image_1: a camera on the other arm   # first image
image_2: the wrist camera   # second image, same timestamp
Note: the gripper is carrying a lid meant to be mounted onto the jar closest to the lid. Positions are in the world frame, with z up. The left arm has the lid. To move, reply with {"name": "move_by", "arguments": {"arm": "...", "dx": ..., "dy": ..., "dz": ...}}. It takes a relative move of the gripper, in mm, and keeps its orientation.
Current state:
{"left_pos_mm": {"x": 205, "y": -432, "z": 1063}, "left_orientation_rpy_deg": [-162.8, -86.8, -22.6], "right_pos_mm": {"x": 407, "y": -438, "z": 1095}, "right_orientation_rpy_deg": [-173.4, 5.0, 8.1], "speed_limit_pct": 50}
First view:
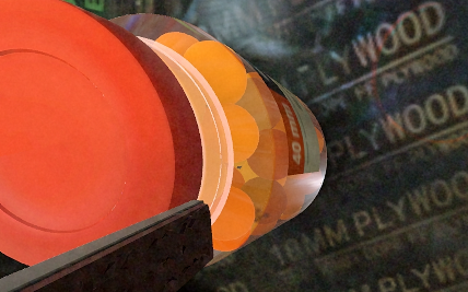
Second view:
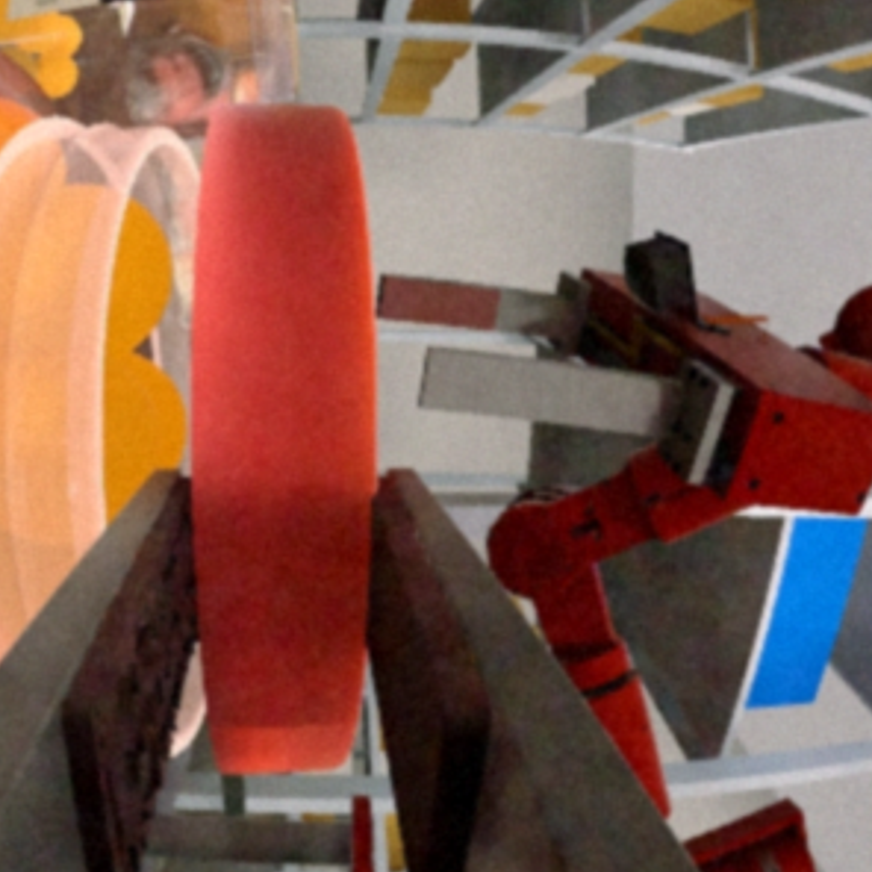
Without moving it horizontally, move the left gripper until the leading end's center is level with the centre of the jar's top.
{"name": "move_by", "arguments": {"arm": "left", "dx": 0, "dy": 0, "dz": -8}}
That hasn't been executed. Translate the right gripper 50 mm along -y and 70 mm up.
{"name": "move_by", "arguments": {"arm": "right", "dx": 0, "dy": -50, "dz": 70}}
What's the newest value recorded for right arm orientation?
[-173.4, 5.0, 8.1]
